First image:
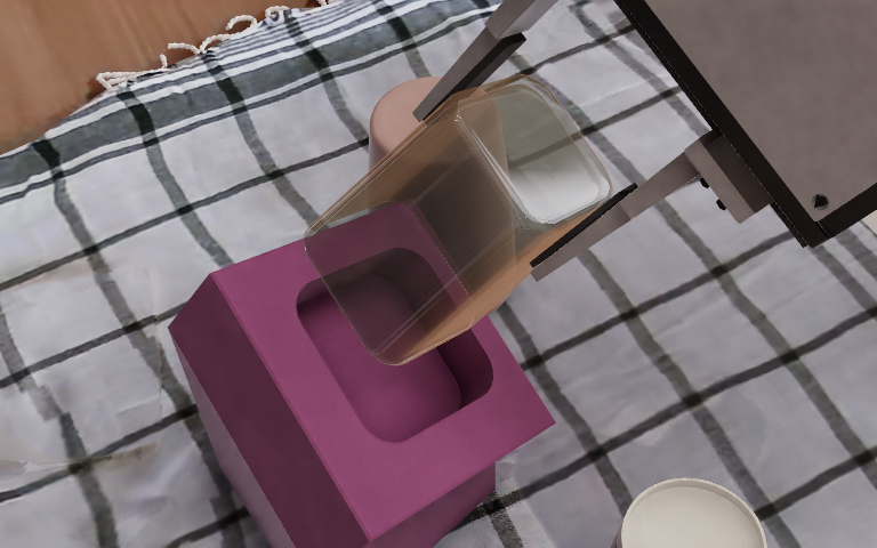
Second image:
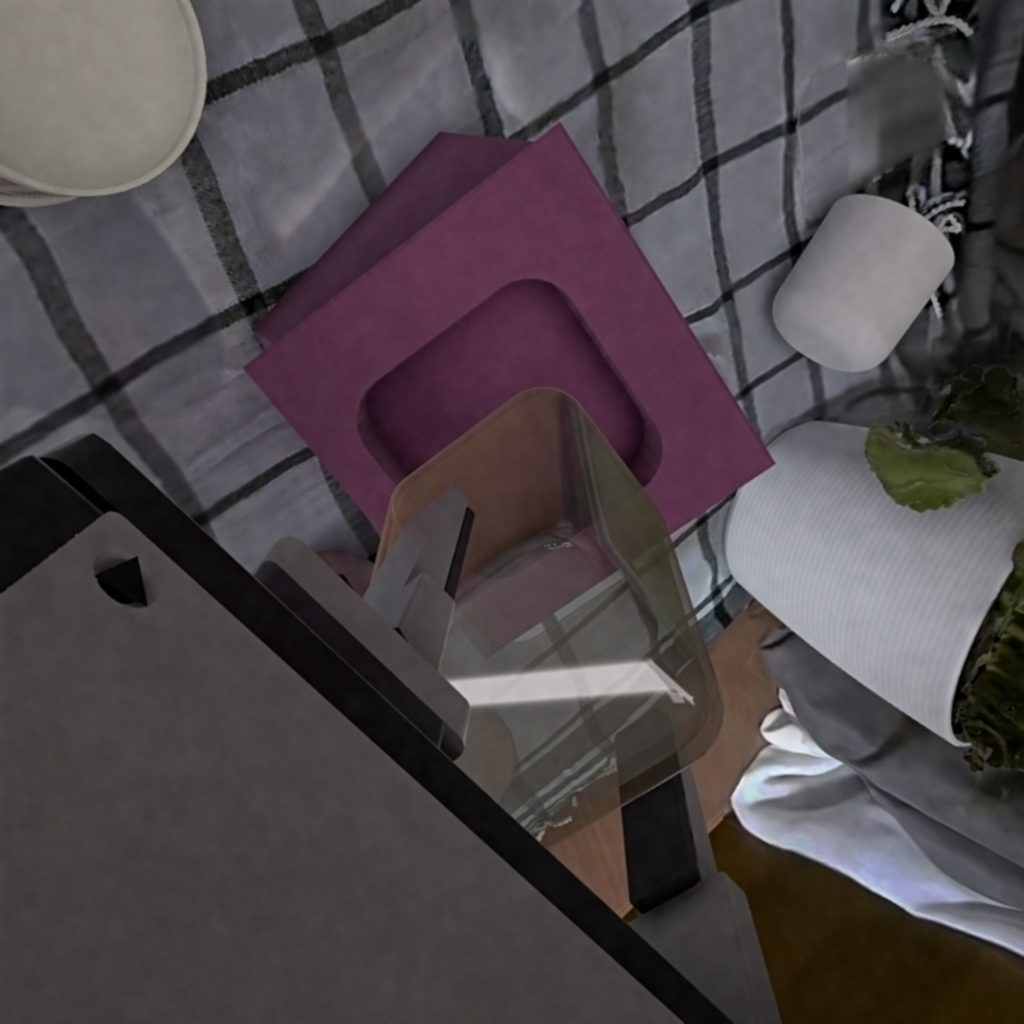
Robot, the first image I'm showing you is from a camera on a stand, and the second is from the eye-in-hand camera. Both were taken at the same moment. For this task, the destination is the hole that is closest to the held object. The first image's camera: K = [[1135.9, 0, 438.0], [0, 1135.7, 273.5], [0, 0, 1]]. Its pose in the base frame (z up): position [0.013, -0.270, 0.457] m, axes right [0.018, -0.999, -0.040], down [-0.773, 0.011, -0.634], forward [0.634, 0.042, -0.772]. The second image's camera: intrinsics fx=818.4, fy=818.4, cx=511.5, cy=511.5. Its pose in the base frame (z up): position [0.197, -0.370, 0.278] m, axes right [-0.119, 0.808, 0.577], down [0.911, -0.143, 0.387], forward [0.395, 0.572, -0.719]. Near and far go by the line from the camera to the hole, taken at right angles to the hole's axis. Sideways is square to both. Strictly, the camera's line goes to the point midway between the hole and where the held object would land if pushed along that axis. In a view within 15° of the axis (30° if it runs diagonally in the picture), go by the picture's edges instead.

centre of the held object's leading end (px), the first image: (392, 278)
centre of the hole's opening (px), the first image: (398, 340)
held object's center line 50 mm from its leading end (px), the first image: (465, 211)
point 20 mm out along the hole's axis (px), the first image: (424, 317)
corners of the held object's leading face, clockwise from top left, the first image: (289, 233), (401, 191), (486, 319), (382, 376)
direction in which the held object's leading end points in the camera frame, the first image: [-0.55, 0.48, 0.68]
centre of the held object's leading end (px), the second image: (528, 523)
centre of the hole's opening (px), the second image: (512, 437)
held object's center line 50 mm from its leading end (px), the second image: (532, 604)
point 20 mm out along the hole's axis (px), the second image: (516, 455)
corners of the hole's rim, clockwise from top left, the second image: (335, 411), (542, 256), (681, 462), (485, 596)
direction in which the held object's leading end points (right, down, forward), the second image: [0.00, -0.35, 0.94]
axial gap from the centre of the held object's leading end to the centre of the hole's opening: 3.8 mm
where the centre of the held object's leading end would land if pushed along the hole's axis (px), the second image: (527, 519)
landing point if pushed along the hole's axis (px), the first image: (387, 282)
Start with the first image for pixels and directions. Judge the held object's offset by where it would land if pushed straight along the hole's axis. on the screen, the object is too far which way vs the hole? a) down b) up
b
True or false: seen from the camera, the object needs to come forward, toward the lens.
True
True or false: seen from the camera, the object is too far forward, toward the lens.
False
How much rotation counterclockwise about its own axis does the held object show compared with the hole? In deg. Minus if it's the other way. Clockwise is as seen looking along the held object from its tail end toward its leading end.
2
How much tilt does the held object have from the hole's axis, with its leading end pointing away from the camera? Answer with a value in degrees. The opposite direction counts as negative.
-4
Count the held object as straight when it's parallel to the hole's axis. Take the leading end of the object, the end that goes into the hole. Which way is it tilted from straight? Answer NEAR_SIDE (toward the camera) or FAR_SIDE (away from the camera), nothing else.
NEAR_SIDE
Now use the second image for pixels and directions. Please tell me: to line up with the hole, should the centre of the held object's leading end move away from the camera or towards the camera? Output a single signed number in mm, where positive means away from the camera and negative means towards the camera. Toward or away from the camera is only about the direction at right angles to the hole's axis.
-24.7
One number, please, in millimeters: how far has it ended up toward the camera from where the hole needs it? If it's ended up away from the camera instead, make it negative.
-24.7 mm
